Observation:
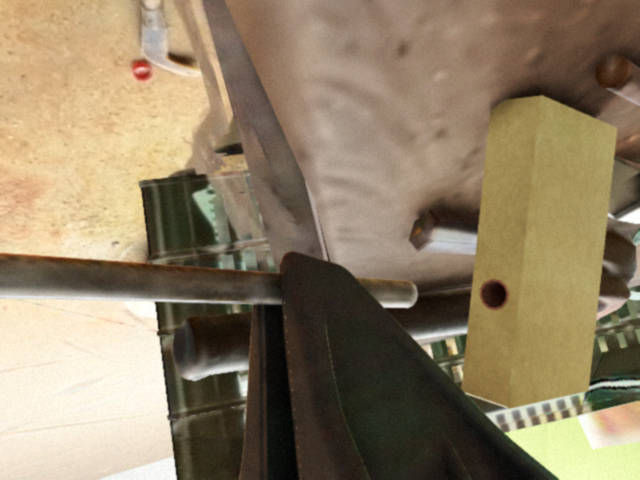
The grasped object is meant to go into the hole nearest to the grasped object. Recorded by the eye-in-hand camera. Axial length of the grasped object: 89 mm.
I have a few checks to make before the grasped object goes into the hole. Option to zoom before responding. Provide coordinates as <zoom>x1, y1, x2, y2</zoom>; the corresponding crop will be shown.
<zoom>330, 210, 560, 440</zoom>
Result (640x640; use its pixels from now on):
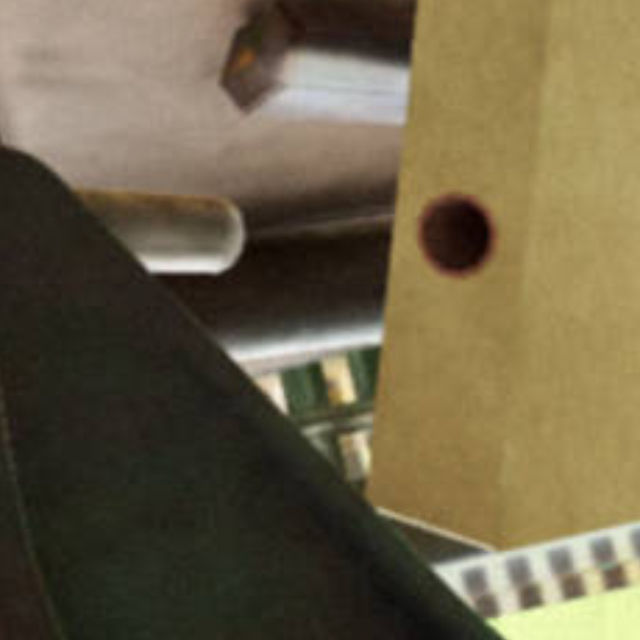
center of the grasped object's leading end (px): x=213, y=234
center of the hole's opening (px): x=455, y=234
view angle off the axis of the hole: 33°
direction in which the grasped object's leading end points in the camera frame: [0.78, 0.09, 0.62]
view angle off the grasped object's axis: 42°
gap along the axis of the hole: 32.8 mm
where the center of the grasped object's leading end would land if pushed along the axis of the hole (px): x=474, y=235
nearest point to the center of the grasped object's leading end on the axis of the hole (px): x=194, y=232
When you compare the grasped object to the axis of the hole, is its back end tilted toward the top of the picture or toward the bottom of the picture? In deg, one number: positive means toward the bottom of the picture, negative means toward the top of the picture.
-2
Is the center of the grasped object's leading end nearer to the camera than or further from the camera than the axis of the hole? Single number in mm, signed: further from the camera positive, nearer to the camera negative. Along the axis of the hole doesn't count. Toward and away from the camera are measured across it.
-1.8
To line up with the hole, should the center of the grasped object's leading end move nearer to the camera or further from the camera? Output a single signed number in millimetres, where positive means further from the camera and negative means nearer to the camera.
1.8
